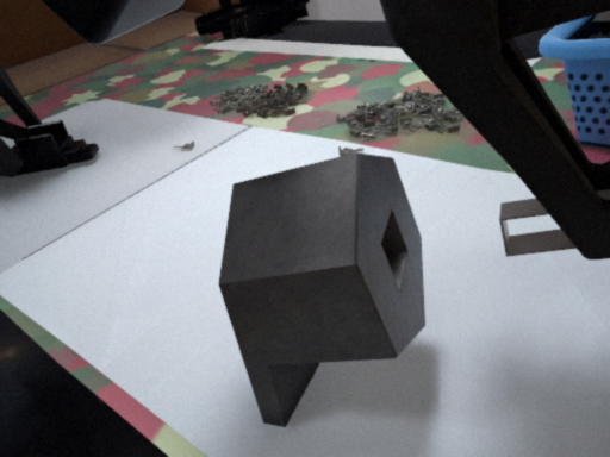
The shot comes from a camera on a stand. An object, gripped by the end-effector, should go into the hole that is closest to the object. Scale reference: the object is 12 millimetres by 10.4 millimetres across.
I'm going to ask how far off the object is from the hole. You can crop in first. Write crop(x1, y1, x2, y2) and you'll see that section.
crop(340, 170, 580, 410)
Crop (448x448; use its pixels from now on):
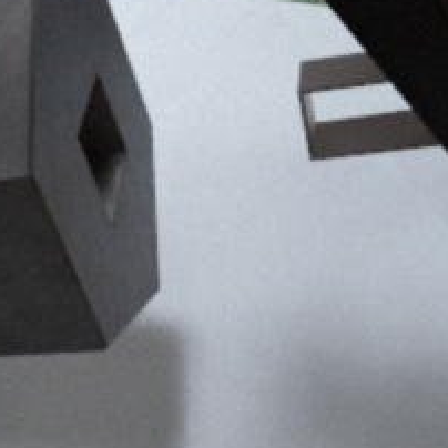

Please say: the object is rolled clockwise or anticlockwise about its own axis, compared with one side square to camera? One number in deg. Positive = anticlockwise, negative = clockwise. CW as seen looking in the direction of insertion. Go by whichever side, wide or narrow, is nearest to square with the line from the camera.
22

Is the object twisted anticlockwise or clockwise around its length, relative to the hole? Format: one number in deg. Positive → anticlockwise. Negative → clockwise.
-13

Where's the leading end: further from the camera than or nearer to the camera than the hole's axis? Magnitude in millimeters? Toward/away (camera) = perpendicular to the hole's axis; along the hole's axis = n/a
Further, 4.5 mm

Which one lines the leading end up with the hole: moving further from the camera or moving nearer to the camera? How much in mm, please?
Nearer, 4.5 mm
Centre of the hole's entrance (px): [104, 145]
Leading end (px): [304, 109]
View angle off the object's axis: 85 degrees
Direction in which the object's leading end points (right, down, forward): [-0.89, 0.14, 0.44]
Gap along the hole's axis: 28.1 mm
